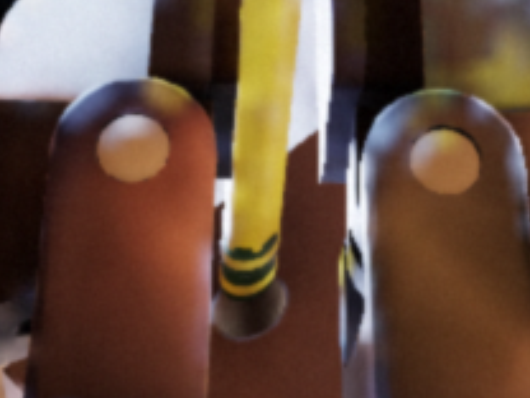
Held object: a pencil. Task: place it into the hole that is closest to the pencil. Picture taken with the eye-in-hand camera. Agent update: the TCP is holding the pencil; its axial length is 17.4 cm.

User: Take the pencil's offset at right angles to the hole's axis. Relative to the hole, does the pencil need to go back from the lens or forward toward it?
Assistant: Forward toward the lens, 1.9 mm.

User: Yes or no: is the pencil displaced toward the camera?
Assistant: No

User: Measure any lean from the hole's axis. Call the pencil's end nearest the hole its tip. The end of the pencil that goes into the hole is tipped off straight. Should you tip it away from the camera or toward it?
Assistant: toward

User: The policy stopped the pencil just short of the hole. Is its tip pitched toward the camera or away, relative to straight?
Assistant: Its tip is pitched away from the camera.

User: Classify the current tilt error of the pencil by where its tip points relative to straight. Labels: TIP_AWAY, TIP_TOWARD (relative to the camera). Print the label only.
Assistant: TIP_AWAY
